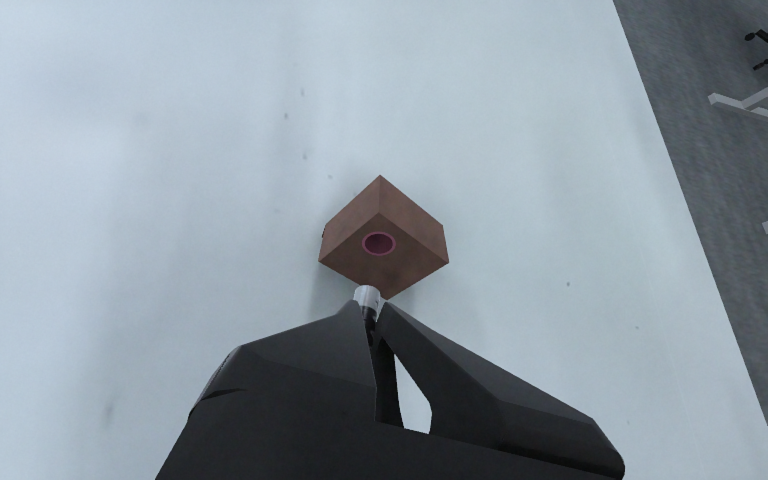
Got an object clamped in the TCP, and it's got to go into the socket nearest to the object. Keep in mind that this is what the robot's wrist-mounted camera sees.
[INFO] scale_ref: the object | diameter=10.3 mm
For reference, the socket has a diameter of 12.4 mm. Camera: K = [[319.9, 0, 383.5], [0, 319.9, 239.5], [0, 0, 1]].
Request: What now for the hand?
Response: Tilt the object's back end 6° right, pivoting on its leading end. Move the object 4 mm right and 6 mm toward the camera. Then push it straight in.
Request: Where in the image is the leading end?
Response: (368, 291)
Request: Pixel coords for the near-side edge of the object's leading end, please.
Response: (368, 283)
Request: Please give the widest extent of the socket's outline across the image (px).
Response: 28 px
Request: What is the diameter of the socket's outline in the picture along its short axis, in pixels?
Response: 20 px
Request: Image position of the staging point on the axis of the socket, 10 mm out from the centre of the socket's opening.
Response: (378, 260)
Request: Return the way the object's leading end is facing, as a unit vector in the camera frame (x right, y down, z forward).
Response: [0.11, -0.69, 0.72]
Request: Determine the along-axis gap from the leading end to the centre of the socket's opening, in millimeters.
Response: 21 mm
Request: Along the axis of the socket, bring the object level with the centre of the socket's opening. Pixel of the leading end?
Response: (370, 252)
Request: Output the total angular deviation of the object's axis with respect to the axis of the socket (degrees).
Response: 6°
